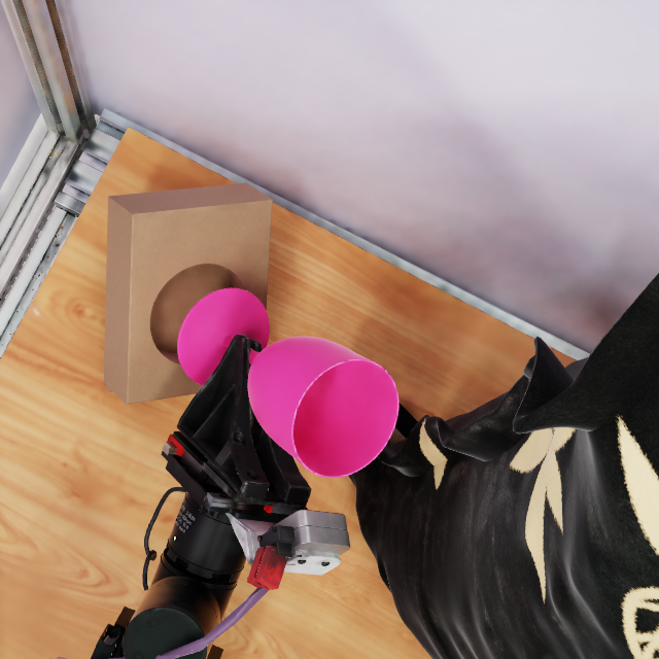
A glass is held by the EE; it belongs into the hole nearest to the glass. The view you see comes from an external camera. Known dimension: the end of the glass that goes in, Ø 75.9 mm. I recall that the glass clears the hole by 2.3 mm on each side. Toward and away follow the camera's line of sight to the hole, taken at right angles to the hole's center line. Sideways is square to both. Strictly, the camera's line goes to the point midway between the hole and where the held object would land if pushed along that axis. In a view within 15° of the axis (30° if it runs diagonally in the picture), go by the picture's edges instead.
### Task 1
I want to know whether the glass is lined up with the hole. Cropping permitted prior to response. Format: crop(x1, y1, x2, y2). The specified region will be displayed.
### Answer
crop(20, 240, 380, 600)
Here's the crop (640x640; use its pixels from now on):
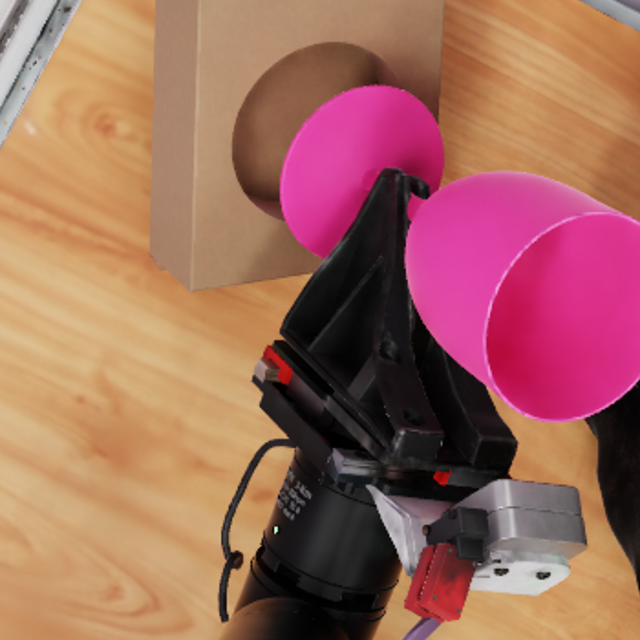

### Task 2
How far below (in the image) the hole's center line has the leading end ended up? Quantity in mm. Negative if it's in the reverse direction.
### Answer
2.1

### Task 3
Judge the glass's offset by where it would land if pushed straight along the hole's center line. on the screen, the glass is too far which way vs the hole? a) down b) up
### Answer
a

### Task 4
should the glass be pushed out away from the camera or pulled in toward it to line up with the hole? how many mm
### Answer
pulled in toward the camera, 3.3 mm

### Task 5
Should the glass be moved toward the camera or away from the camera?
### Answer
toward the camera

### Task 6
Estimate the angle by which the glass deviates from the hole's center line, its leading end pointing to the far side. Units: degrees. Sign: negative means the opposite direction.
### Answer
-1
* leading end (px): (361, 173)
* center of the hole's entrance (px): (320, 133)
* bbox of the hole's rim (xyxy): [231, 42, 406, 223]
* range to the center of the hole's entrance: 133.4 cm
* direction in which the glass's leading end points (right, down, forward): [-0.53, -0.31, 0.79]
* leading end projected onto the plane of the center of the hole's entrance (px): (322, 141)
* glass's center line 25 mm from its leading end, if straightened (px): (389, 195)
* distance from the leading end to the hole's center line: 3.9 mm
